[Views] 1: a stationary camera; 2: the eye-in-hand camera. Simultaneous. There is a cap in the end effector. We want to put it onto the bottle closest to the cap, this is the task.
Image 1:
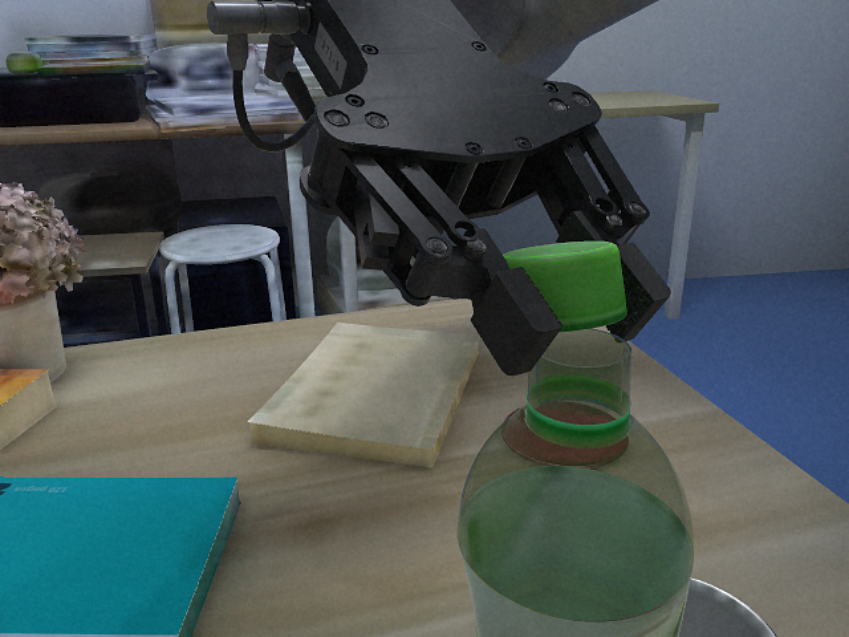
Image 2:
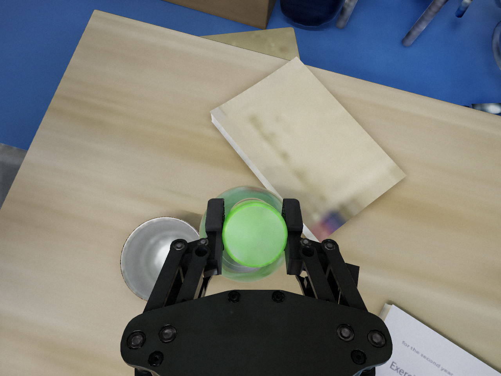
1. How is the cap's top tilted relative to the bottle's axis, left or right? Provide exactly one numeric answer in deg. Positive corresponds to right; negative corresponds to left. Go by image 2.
-1.1

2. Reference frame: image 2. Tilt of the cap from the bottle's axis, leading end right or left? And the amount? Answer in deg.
right, 1.1°

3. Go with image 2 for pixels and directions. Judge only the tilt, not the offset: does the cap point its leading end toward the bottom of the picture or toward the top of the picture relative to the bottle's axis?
up

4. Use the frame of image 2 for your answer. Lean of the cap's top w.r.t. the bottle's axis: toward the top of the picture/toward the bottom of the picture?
down

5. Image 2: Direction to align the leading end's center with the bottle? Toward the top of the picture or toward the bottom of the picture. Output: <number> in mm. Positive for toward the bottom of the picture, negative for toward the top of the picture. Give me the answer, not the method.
-5.4

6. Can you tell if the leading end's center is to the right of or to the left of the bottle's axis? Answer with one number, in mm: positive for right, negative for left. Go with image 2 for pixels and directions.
0.6

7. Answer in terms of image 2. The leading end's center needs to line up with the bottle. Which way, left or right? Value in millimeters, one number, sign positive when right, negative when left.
-0.6
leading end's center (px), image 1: [564, 319]
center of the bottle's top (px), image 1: [580, 346]
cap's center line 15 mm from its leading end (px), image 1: [559, 260]
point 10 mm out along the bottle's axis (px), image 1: [583, 309]
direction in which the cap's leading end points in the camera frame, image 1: [0.12, 0.98, 0.18]
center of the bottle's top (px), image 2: [251, 221]
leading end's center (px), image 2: [253, 230]
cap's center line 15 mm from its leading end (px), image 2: [254, 234]
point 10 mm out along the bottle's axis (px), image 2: [252, 218]
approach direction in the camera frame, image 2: [-0.03, 0.24, 0.97]
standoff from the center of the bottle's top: 5.7 mm
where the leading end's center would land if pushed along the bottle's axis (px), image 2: [253, 231]
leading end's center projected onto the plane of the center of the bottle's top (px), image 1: [563, 340]

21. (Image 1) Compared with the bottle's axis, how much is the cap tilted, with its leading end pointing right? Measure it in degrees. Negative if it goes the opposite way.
8.8

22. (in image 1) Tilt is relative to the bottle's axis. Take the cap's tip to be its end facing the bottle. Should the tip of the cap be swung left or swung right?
It should be swung left.
